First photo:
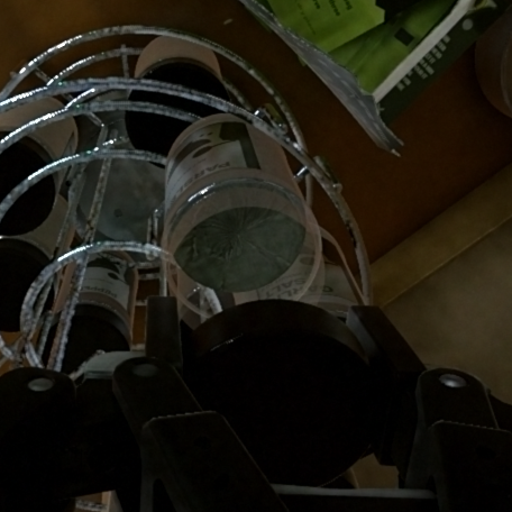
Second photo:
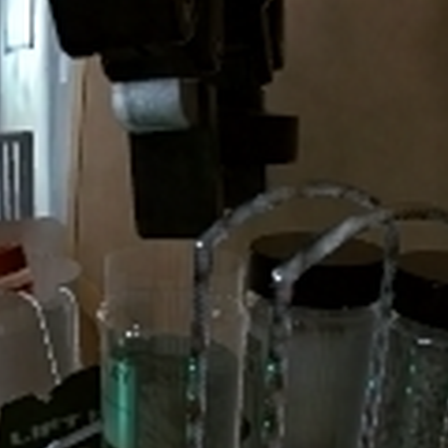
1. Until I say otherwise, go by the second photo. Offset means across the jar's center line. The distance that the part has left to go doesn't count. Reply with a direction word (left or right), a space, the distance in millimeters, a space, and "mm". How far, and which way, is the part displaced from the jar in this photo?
right 11 mm
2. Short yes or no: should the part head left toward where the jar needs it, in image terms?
Yes
